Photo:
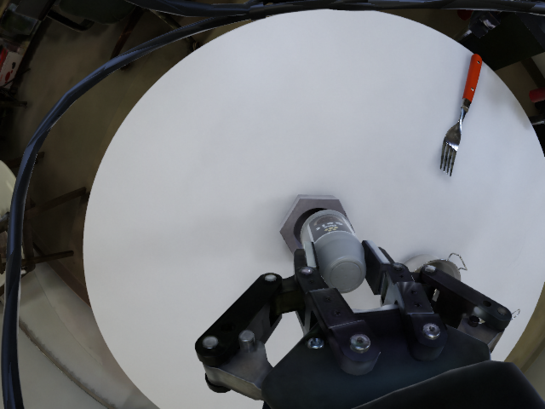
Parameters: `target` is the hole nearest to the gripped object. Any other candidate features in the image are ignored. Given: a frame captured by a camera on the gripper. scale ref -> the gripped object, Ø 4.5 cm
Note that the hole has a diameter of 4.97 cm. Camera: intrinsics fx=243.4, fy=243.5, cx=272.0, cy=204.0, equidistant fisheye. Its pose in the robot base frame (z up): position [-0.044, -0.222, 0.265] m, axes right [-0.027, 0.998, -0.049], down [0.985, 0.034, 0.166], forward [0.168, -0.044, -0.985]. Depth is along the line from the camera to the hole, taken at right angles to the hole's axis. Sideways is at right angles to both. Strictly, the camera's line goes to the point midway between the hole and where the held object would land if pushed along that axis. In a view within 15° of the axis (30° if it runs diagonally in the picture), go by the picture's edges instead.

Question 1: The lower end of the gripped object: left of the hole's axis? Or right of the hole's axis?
Right

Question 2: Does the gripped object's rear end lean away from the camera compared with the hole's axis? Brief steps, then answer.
If it were straight, the gripped object would be seen about 19° from end-on
It's seen about 23° from end-on
Its rear end leans 23 - 19 = 4° away from the camera, so its leading end points toward the camera
So: Yes

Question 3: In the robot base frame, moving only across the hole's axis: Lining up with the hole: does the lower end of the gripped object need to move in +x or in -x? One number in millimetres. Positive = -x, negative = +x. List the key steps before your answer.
Move right ≈ -5.7 mm, along [-0.51, 0.86, 0.00]
Move away from the camera ≈ 5.5 mm, along [0.86, 0.51, 0.00]
x: -5.7 × -0.51 + 5.5 × 0.86 = 7.6 mm
So: -7.6

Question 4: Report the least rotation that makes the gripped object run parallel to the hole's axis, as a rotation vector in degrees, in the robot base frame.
[0, -4, 0]

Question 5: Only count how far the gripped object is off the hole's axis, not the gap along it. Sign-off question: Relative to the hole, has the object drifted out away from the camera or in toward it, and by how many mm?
In toward the camera, 5.5 mm

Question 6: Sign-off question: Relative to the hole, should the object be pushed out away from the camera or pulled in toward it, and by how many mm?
Out away from the camera, 5.5 mm

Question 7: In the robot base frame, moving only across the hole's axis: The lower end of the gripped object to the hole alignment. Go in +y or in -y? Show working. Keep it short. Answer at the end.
Move right ≈ -5.7 mm, along [-0.51, 0.86, 0.00]
Move away from the camera ≈ 5.5 mm, along [0.86, 0.51, 0.00]
y: -5.7 × 0.86 + 5.5 × 0.51 = -2.1 mm
So: -y
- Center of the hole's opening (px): (318, 232)
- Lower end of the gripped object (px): (326, 234)
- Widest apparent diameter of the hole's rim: 50 px
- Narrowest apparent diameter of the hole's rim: 47 px
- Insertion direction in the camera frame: [0.05, -0.17, 0.98]
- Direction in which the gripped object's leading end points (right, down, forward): [0.04, -0.23, 0.97]

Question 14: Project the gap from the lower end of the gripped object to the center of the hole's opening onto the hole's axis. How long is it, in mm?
Hard to tell at this size: about 12 to 37 mm. A closer look would help.
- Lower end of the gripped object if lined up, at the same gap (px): (323, 243)
